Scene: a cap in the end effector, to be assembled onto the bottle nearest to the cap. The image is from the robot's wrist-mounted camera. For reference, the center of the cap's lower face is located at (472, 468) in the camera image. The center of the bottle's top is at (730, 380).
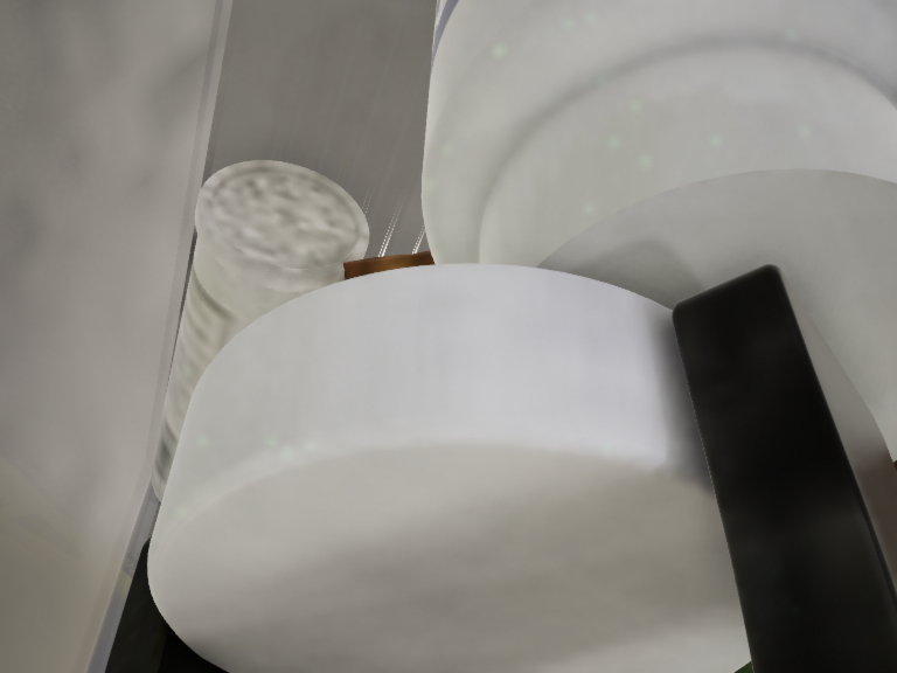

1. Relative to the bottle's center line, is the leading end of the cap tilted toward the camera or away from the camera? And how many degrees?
2° toward
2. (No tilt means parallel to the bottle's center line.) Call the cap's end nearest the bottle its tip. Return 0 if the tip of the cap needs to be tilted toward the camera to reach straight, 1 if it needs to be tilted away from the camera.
1
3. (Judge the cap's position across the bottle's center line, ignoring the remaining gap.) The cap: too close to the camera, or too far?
Too far
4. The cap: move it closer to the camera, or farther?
Closer
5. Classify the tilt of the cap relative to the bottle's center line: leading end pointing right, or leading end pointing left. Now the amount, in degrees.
1° right
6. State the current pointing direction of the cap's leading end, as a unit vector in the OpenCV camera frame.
[0.02, -0.73, 0.68]
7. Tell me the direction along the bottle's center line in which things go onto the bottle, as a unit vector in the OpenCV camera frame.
[0.02, -0.70, 0.71]
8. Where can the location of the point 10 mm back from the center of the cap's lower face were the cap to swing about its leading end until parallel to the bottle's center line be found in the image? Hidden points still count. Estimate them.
(472, 575)
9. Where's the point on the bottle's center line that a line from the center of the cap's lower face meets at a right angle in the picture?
(741, 420)
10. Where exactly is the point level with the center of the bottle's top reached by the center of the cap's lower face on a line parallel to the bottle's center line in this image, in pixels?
(472, 428)
